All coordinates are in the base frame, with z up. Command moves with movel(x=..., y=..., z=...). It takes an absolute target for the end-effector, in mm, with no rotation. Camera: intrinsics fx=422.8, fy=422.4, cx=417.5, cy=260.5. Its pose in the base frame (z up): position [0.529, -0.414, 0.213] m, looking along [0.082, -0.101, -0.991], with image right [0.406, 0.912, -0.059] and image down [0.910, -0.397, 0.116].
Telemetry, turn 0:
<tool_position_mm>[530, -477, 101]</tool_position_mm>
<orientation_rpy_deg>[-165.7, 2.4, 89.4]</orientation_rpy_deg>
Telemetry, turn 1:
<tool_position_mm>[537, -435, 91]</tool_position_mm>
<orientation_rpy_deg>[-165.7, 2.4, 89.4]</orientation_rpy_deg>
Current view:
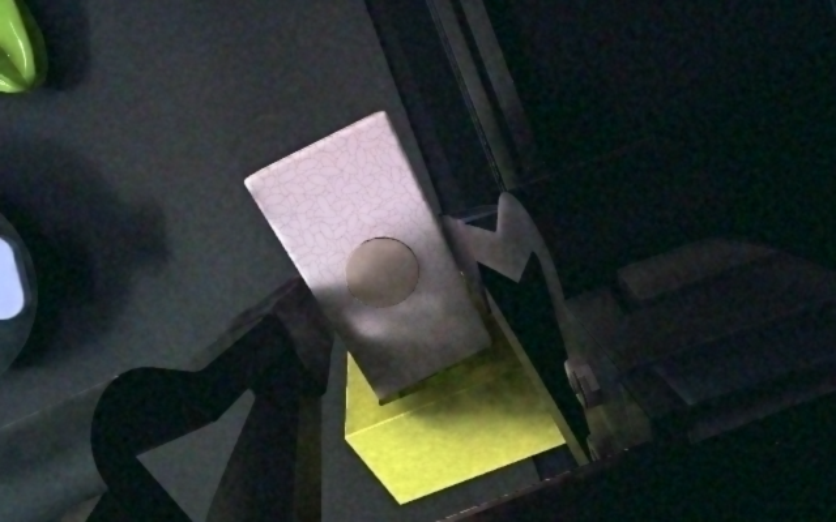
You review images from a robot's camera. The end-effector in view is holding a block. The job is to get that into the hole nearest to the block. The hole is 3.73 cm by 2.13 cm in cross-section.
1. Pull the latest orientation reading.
[-165.7, 2.4, 89.4]
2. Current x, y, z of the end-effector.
[537, -435, 91]
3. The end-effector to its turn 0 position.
movel(x=530, y=-477, z=101)
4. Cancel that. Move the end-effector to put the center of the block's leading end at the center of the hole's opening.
movel(x=539, y=-436, z=88)
